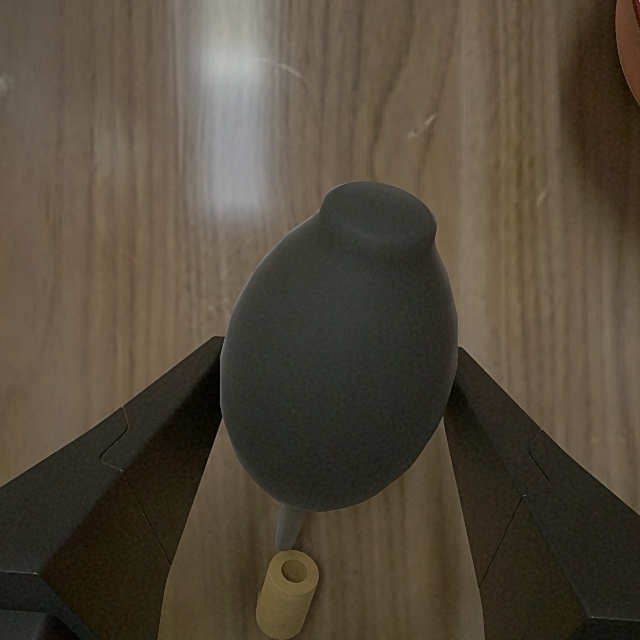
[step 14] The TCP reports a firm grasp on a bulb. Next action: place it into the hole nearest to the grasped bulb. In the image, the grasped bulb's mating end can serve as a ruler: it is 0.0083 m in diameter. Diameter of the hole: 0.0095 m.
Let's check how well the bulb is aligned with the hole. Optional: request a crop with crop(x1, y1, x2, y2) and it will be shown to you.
crop(200, 470, 370, 640)
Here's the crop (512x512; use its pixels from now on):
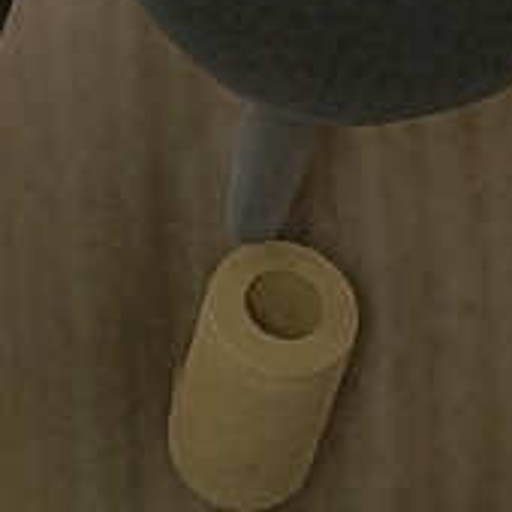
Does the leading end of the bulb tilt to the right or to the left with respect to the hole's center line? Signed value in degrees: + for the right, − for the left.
0.2
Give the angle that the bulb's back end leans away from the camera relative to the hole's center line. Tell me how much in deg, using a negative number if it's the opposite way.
-16.2
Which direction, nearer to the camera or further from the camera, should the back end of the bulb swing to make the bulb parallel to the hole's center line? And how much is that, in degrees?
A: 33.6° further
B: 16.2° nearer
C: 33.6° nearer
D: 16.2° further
D
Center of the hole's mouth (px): (284, 304)
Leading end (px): (253, 220)
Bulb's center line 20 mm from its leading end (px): (276, 135)
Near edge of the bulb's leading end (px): (244, 247)
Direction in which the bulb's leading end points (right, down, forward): [-0.17, 0.73, 0.66]
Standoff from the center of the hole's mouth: 12 mm
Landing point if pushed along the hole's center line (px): (232, 289)
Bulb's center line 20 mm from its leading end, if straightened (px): (291, 94)
